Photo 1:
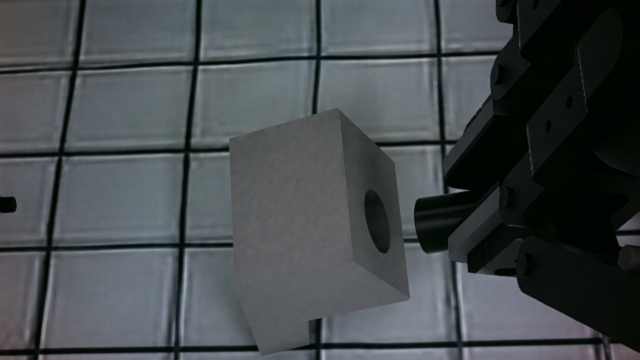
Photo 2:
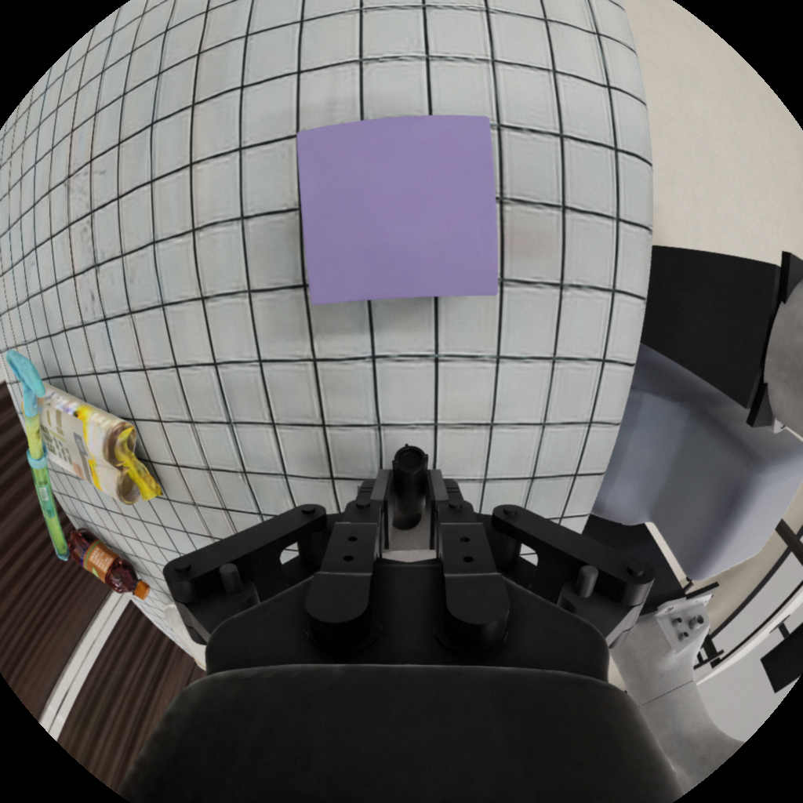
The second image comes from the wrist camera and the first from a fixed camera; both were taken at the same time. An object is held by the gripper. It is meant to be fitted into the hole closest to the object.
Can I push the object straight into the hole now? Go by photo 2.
No. Swing the object's rear end 4 deg left, pivoting on its leading end. Shift the object 4.1 mm left and 1.3 mm closer to the camera. Then push it straight in.
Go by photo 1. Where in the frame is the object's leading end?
[423, 226]
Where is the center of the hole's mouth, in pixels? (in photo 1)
[377, 221]
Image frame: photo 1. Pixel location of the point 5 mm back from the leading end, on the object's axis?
[440, 223]
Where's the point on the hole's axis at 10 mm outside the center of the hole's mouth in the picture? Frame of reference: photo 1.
[410, 213]
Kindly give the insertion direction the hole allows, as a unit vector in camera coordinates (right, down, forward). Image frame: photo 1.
[-0.90, 0.23, 0.37]
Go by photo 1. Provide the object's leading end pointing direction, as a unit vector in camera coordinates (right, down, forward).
[-0.91, 0.17, 0.38]
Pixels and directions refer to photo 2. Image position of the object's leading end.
[410, 501]
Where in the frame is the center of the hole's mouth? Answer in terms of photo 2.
[404, 514]
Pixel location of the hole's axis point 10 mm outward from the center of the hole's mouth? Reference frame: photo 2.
[403, 507]
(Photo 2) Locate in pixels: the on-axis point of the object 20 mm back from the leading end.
[410, 483]
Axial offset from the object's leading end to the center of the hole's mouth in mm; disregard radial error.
12.6 mm
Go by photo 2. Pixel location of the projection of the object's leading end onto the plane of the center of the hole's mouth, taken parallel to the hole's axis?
[411, 511]
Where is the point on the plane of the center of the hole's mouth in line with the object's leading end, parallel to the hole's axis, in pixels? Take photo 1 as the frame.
[381, 235]
